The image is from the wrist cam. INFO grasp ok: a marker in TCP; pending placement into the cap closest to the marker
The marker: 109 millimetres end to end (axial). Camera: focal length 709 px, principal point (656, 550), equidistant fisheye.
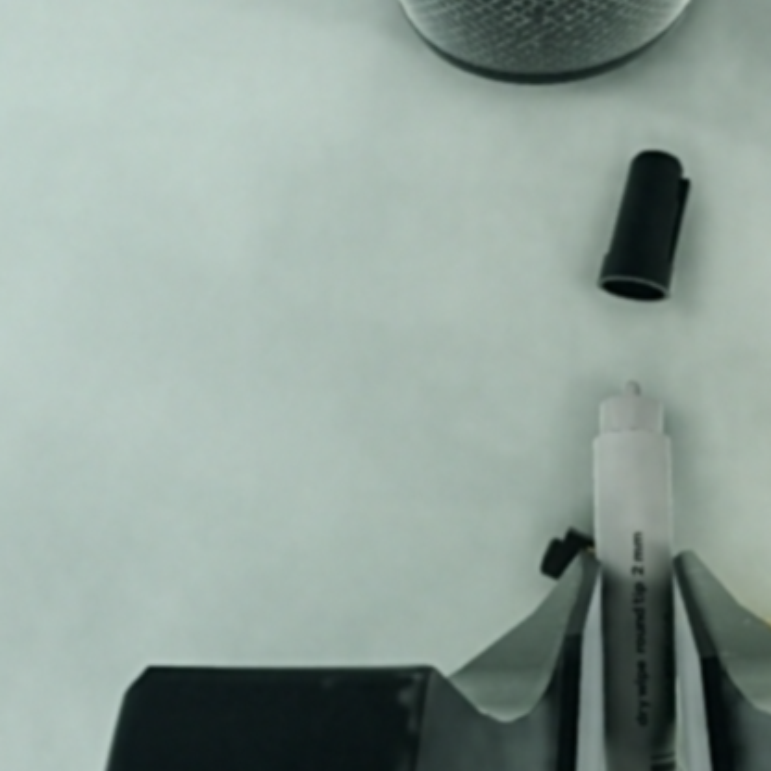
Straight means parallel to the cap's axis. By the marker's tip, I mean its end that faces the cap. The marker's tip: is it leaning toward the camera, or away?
away

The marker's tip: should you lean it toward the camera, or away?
toward

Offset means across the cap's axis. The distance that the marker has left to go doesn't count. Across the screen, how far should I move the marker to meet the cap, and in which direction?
3.1 mm to the left

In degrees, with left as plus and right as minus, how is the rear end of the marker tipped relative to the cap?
-10.2°

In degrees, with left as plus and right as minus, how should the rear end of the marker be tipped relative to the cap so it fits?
+10.2°

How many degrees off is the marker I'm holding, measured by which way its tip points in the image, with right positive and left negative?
-10.2°
